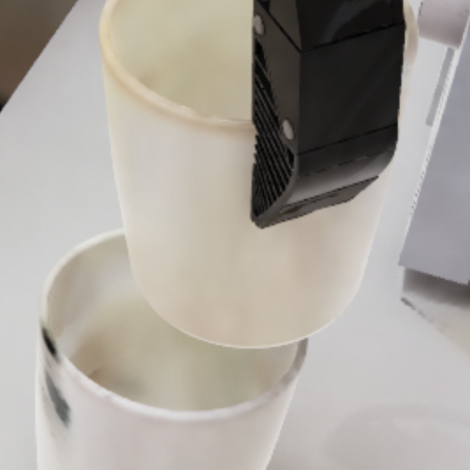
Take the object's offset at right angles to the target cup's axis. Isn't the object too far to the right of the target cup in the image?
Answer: Yes
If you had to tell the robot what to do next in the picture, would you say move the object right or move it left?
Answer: I'd say move it left.
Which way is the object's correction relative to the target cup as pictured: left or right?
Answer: Left
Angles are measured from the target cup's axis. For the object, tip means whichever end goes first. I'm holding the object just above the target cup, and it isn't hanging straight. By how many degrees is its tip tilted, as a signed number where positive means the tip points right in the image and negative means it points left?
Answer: 7°
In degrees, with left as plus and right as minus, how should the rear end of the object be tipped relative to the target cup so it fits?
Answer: -7°
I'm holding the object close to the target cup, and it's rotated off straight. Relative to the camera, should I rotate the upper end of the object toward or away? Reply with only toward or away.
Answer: away
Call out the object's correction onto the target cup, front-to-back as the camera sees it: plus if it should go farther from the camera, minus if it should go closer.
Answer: -7.5 mm
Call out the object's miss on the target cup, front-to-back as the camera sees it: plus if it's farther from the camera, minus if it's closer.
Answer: +7.5 mm
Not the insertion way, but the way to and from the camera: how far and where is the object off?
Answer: 7.5 mm too far from the camera
